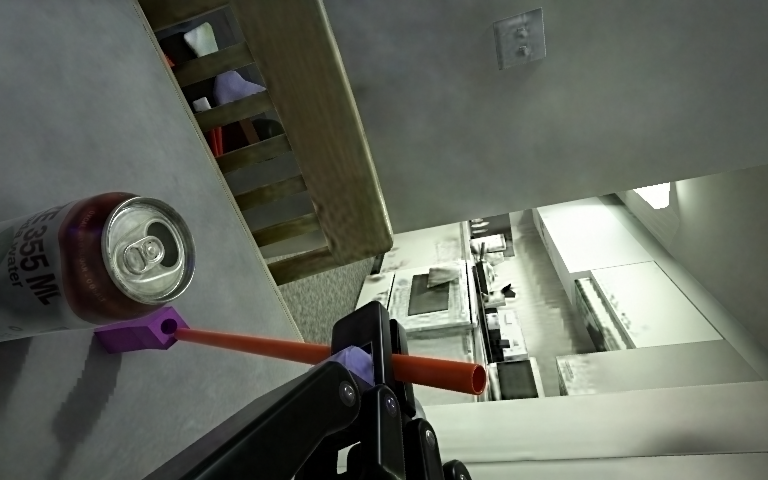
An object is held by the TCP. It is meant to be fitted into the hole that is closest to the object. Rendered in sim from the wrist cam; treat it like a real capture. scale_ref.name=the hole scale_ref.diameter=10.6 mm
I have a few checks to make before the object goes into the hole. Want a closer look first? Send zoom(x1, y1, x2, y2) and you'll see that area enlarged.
zoom(130, 280, 230, 380)
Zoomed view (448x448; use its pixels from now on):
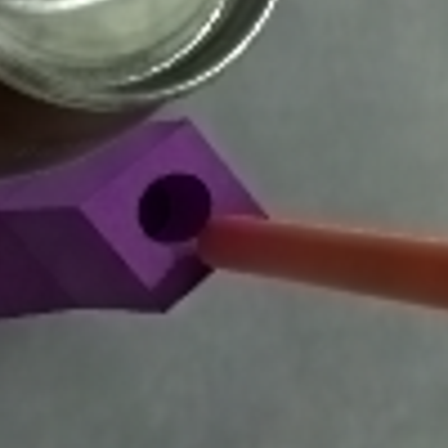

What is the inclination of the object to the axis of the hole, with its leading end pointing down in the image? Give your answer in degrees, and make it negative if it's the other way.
-3.0

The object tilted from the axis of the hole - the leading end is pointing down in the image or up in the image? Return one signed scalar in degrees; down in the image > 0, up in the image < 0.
-3.0

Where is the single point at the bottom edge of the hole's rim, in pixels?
(171,245)

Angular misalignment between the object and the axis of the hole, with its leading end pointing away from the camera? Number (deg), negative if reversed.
5.0

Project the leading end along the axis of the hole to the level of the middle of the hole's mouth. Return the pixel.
(212,241)

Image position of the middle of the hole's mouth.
(175,208)

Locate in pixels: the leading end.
(224,241)

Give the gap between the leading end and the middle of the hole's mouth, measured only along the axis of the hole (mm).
4 mm

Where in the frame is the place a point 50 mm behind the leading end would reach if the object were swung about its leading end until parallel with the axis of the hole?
(393,241)

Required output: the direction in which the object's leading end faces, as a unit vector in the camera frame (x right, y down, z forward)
[-0.71, 0.11, 0.69]

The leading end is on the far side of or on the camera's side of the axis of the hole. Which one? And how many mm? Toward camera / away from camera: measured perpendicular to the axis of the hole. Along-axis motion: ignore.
far side, 6 mm

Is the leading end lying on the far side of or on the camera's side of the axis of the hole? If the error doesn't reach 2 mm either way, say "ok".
far side

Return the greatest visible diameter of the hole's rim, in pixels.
78 px

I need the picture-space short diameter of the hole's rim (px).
69 px

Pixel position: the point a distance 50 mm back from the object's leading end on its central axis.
(358,262)

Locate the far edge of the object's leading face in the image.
(252,241)

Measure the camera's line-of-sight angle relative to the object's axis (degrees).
18.8°
